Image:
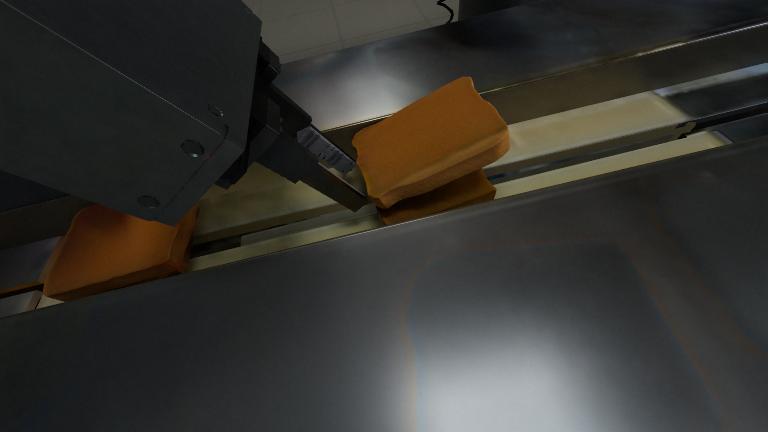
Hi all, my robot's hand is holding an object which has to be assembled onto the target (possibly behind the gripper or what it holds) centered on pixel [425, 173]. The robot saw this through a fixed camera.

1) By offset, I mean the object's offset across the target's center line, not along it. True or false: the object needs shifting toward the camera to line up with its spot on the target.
True
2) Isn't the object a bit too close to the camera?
No
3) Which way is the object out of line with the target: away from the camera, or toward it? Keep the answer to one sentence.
It is out of line away from the camera.
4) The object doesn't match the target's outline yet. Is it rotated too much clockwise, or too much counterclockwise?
It's rotated too much clockwise.
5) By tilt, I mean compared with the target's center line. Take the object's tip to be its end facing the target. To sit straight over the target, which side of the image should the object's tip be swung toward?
Left
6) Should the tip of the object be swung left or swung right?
It should be swung left.
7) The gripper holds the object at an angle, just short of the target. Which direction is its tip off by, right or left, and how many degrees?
Right, 18.2 degrees
